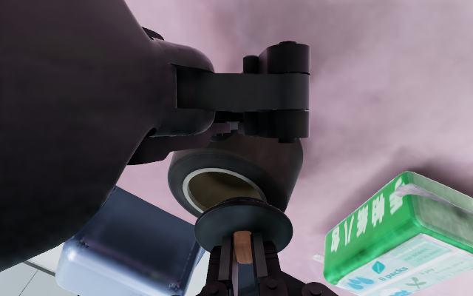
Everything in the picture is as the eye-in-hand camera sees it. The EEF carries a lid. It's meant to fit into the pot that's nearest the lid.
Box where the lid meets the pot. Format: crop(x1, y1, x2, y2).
crop(90, 56, 330, 296)
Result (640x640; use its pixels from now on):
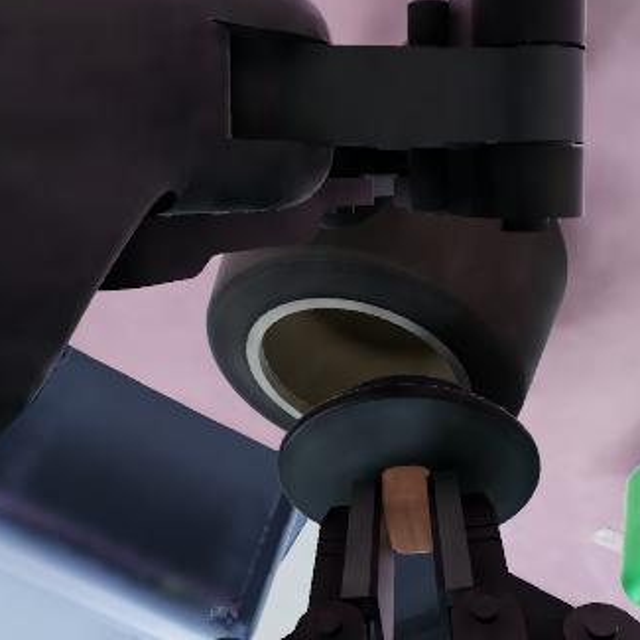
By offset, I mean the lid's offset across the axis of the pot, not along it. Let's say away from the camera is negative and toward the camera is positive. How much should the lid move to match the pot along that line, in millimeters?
-6 mm
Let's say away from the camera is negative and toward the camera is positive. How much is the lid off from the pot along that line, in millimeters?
+6 mm
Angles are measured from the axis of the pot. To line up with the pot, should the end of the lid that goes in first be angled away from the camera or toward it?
toward
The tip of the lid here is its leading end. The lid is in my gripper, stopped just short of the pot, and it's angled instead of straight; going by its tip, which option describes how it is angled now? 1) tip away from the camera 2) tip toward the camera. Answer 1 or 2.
1
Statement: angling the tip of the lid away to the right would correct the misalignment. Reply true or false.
true
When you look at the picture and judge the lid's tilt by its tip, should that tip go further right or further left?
The tip should go further right.
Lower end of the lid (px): (408, 430)
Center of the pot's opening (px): (357, 379)
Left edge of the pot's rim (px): (258, 348)
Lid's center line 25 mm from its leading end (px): (407, 525)
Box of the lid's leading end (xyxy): [321, 373, 495, 480]
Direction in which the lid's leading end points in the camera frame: [0.02, -0.65, 0.76]
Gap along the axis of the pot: 14 mm
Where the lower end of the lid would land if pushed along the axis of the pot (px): (420, 385)
